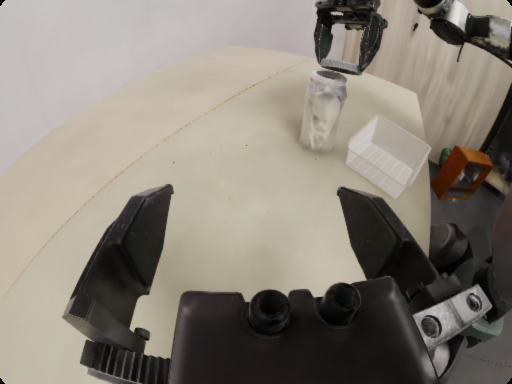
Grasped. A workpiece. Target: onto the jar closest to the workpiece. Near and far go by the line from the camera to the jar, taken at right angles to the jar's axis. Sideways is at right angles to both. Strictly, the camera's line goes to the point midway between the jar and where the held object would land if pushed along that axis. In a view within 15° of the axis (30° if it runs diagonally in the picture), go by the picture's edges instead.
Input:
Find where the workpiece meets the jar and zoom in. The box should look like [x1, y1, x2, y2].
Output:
[300, 20, 400, 120]
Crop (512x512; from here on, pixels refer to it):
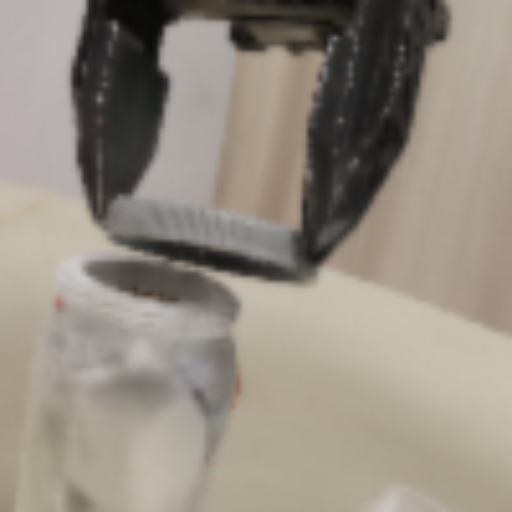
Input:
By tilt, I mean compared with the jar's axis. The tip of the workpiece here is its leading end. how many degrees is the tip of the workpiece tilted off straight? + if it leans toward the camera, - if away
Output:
+20.1°
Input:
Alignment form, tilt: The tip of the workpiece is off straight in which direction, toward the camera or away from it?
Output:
The tip is off straight by 20.1° toward the camera.
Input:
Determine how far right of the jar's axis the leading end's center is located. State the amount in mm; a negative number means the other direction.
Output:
+13
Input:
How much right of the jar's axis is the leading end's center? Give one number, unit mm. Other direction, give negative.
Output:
+13
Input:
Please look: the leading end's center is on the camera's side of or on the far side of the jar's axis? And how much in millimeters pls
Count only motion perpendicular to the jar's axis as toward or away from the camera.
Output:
Unclear from this view: probably between 12 mm to the camera's side and 8 mm to the far side. A closer look or another angle would help.
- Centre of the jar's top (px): (151,278)
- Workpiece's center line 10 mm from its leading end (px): (217,219)
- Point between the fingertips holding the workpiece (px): (206,244)
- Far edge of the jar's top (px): (157,257)
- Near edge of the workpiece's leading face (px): (215,248)
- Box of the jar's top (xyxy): [62, 251, 239, 310]
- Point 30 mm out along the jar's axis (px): (170,163)
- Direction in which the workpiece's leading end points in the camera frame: [-0.11, 0.87, 0.49]
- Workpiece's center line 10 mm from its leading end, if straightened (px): (218,220)
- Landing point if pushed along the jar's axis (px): (203,300)
